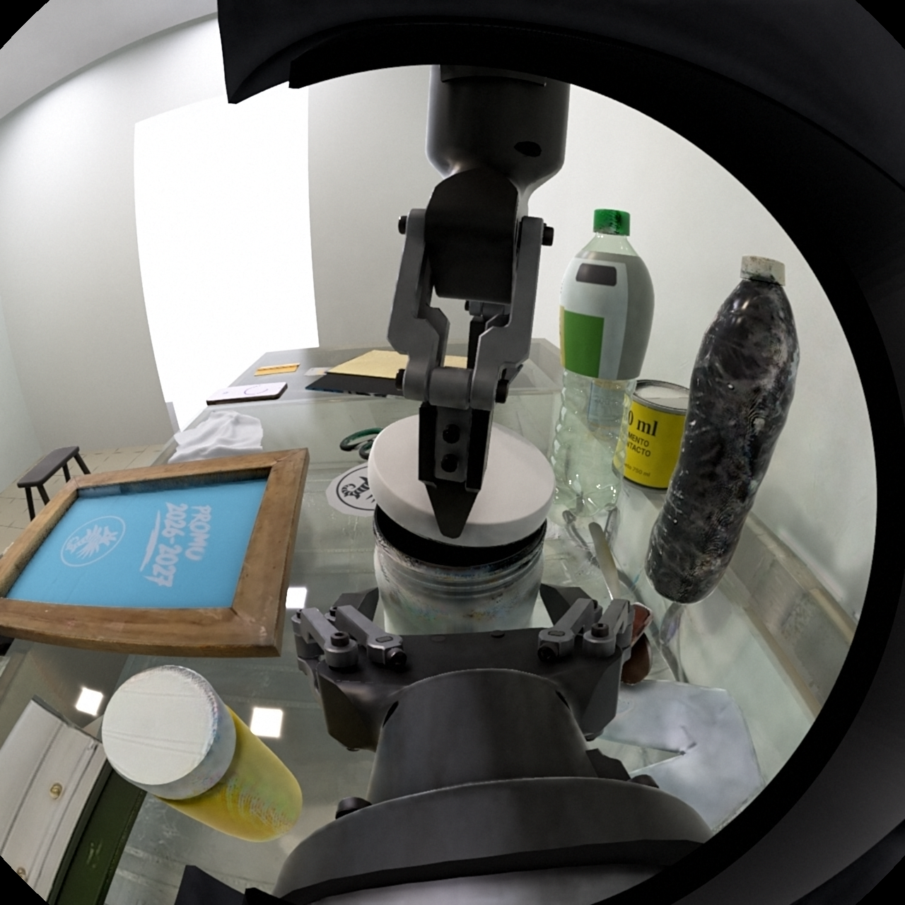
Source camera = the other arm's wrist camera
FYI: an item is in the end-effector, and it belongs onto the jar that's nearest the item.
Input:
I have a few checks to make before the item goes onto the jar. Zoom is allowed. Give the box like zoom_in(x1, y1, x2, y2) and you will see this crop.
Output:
zoom_in(320, 360, 600, 640)
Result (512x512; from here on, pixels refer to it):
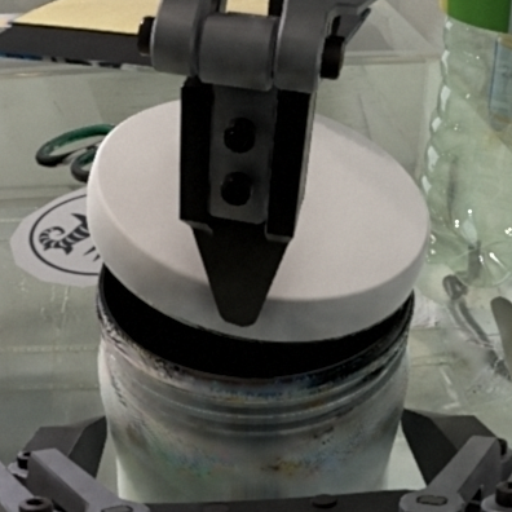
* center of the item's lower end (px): [257, 219]
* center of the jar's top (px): [254, 271]
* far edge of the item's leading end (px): [259, 133]
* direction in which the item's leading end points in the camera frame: [-0.17, 0.82, 0.55]
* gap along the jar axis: 16.1 mm
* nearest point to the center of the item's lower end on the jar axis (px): [255, 220]
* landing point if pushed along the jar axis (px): [256, 270]
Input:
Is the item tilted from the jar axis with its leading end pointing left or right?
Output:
left
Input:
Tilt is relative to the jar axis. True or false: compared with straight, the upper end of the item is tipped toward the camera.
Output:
True
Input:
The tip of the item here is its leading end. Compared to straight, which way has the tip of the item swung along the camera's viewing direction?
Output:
Away from the camera
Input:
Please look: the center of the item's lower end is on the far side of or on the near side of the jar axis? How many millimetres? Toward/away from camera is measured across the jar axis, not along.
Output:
far side, 0.5 mm
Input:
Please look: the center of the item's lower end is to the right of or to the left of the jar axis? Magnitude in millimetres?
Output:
right, 0.4 mm
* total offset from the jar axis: 0.7 mm
